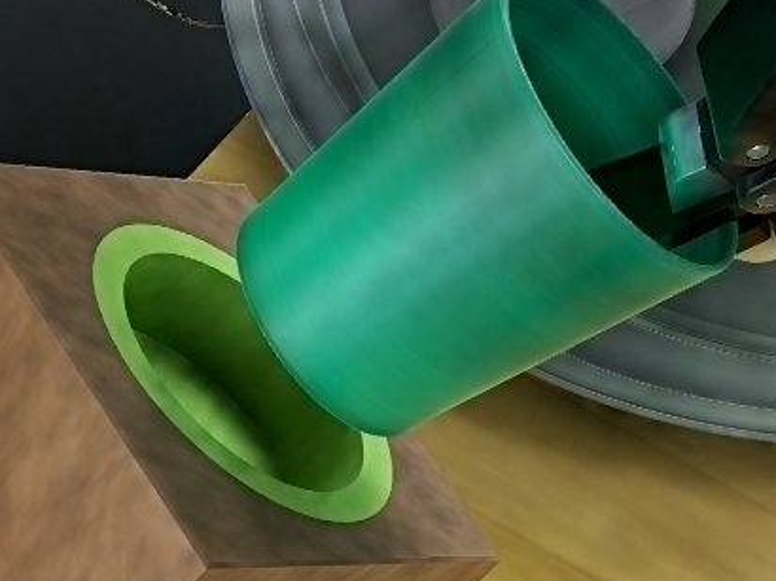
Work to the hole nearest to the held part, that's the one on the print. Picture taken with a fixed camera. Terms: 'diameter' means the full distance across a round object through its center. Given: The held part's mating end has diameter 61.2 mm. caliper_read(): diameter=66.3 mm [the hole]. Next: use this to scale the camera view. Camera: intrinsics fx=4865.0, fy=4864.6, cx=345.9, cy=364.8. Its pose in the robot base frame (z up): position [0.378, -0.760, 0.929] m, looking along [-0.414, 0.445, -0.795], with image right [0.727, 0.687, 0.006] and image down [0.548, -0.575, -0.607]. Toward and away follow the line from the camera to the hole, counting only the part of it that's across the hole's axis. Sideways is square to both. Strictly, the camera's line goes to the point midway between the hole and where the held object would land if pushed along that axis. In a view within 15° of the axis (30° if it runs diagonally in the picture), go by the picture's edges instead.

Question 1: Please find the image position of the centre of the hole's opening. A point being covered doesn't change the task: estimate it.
(245, 371)

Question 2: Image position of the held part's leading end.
(320, 327)

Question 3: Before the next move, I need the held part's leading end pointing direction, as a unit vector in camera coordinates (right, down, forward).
[-0.75, 0.52, 0.41]

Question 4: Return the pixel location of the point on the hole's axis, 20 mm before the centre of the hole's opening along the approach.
(304, 310)

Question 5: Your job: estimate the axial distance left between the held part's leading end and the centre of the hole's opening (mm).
21 mm

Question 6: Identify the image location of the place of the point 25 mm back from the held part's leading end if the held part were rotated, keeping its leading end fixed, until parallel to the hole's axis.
(397, 250)

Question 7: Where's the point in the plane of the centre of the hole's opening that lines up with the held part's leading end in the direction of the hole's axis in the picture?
(256, 391)

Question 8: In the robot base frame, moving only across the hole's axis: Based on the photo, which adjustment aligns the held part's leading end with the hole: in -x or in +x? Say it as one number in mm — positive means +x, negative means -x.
-5

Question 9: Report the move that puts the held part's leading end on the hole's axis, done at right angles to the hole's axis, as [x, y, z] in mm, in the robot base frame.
[-5.3, 1.9, 0.5]

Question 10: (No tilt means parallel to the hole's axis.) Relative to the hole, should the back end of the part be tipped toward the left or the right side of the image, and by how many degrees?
Toward the left side, 9 degrees

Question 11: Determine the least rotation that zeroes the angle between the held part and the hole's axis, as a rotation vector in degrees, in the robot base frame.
[3, -7, 5]

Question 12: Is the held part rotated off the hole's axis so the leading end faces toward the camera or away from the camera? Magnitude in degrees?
0 degrees

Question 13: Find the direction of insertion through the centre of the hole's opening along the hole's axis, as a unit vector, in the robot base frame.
[-0.29, -0.62, -0.73]

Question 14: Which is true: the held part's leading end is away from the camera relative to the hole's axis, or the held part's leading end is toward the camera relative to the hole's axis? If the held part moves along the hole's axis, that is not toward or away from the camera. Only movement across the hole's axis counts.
Toward

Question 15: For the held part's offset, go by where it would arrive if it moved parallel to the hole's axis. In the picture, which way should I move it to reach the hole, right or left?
left

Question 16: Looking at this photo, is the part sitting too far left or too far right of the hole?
It's sitting too far right.
